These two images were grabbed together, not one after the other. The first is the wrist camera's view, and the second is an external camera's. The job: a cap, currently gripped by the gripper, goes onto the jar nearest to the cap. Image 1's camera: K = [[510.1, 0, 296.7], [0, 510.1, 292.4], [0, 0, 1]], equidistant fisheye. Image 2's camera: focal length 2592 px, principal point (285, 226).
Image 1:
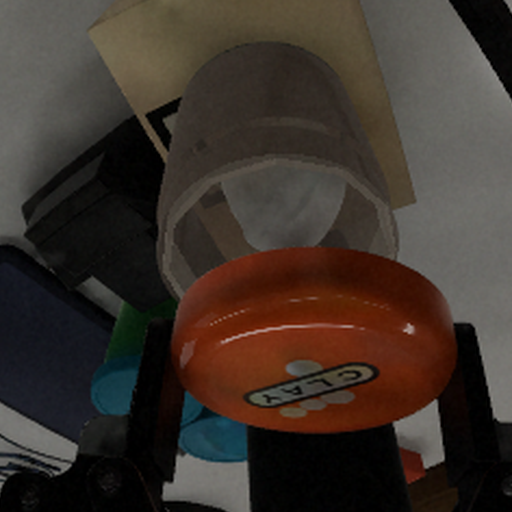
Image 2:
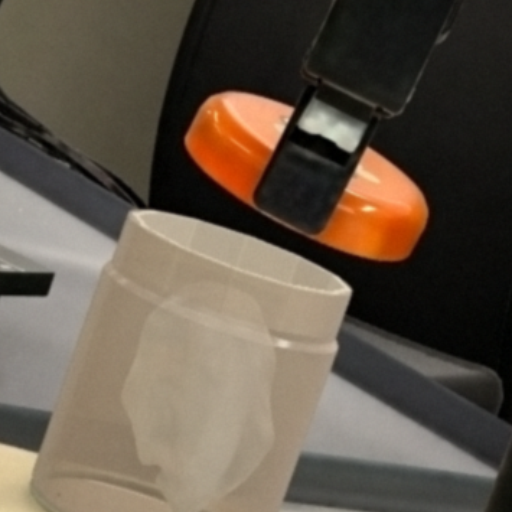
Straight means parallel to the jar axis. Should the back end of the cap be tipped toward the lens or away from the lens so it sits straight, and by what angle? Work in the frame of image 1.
Toward the lens, 8°

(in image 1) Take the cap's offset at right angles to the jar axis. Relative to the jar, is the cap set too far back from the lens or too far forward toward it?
Too far back from the lens, 10.1 mm.
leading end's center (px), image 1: (314, 335)
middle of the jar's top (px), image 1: (280, 261)
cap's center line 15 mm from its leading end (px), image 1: (313, 387)
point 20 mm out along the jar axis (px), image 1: (286, 315)
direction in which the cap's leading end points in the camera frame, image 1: [0.03, -0.81, 0.59]
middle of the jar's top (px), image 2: (242, 251)
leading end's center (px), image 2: (297, 195)
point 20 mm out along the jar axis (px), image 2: (265, 184)
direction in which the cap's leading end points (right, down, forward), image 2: [-0.45, 0.85, 0.26]
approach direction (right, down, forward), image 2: [-0.33, 0.93, 0.14]
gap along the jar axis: 19.3 mm
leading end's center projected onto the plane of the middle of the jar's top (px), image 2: (275, 258)
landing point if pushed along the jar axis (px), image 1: (306, 284)

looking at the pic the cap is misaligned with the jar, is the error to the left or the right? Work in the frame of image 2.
to the right

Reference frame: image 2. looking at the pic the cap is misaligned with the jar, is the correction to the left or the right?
to the left
